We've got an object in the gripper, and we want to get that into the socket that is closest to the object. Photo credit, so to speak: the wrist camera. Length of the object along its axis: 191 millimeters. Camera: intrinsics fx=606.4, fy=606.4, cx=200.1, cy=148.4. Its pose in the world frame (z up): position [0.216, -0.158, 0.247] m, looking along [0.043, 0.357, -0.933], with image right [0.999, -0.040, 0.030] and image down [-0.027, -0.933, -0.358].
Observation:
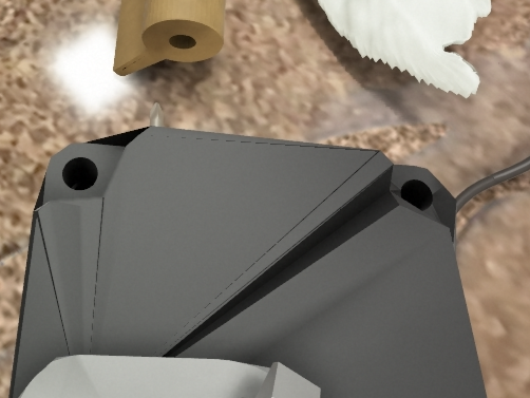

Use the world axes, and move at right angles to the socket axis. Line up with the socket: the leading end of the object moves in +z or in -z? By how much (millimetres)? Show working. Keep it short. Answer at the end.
Move right ≈ 7.5 mm, along [0.99, -0.10, -0.06]
Move away from the camera ≈ -5.9 mm, along [-0.06, 0.01, -1.00]
z: 7.5 × -0.06 + -5.9 × -1.0 = 5.4 mm
Answer: +z, 5.4 mm
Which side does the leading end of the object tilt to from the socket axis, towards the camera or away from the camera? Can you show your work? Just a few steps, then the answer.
If it were straight, the object would be seen about 65° from end-on
It's seen about 48° from end-on
Its rear end leans 65 - 48 = 17° towards the camera, so its leading end points away from the camera
Answer: Away
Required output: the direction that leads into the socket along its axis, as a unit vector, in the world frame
[0.10, 1.00, 0.00]
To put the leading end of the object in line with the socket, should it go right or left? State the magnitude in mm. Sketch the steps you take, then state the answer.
Leading end at x=157, y=103, socket at x=182, y=42
Gap along the axis ≈ 23.7 mm
Pushed straight in, it lands at x=162, y=48
Its miss has a component of 19.7 px left
Scale that way ≈ 2.61 px/mm
Offset = 19.7 / 2.61 = 7.5 mm
Answer: Right, 7.5 mm
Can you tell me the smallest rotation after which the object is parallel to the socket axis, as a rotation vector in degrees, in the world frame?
[17, -2, -4]
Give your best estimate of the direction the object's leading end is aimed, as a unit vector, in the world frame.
[0.02, 0.96, -0.29]
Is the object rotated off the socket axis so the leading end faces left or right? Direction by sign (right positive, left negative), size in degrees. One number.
-3
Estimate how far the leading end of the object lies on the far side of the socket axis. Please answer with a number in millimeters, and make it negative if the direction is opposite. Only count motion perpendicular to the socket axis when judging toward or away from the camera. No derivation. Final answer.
5.9
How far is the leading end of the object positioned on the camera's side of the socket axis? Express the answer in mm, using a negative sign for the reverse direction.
-5.9
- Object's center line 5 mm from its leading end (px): x=156, y=113
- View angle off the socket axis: 59°
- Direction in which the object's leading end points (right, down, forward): [-0.03, -0.79, 0.61]
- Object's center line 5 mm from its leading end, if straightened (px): x=155, y=115
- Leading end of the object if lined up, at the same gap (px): x=178, y=98
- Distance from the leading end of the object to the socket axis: 9.6 mm
